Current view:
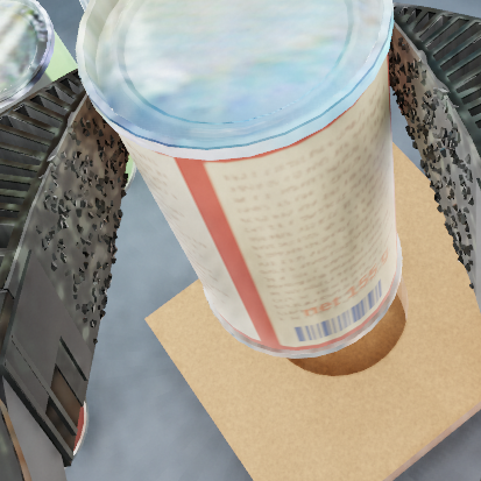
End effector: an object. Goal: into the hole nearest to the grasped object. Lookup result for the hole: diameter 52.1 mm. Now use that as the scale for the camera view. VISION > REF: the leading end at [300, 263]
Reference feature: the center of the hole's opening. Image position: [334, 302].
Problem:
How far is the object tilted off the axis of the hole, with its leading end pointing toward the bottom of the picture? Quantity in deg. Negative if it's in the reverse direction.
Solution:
+8
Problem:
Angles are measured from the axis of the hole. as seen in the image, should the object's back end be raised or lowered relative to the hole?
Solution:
it should be lowered.
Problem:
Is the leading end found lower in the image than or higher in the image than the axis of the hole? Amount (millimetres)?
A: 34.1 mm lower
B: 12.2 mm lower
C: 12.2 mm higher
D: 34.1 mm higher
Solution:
B
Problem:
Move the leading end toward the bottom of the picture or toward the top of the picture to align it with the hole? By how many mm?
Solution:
up, 12.2 mm
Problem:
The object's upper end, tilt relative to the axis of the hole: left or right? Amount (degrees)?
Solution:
left, 1°
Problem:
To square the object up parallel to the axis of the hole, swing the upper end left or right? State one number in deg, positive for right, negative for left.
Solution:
+1
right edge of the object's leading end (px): [402, 257]
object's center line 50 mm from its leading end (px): [268, 151]
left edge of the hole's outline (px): [261, 305]
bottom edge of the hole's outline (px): [336, 376]
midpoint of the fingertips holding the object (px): [252, 41]
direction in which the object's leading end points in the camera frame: [0.17, 0.51, 0.84]
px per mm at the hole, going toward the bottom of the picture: 2.7
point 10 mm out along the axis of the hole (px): [332, 294]
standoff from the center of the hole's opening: 81.3 mm
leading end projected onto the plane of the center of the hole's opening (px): [325, 336]
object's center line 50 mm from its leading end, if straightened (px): [273, 182]
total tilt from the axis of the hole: 8°
